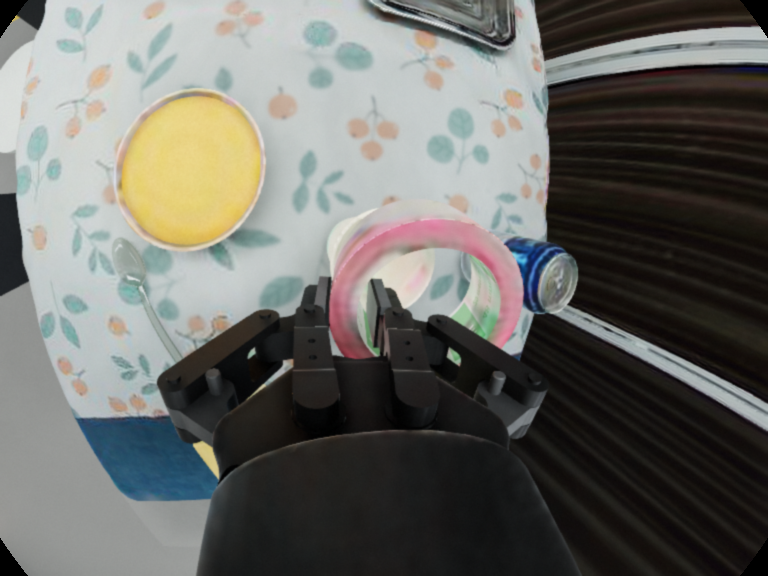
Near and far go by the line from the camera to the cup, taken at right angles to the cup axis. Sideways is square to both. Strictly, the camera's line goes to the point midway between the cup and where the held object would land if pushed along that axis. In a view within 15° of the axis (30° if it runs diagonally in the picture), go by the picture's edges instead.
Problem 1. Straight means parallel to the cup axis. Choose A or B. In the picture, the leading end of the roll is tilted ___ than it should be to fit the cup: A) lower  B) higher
B
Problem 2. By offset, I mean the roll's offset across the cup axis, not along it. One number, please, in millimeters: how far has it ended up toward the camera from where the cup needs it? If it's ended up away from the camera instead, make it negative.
-13.3 mm
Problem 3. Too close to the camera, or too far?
Too far.
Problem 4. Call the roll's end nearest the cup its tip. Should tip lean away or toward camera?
toward
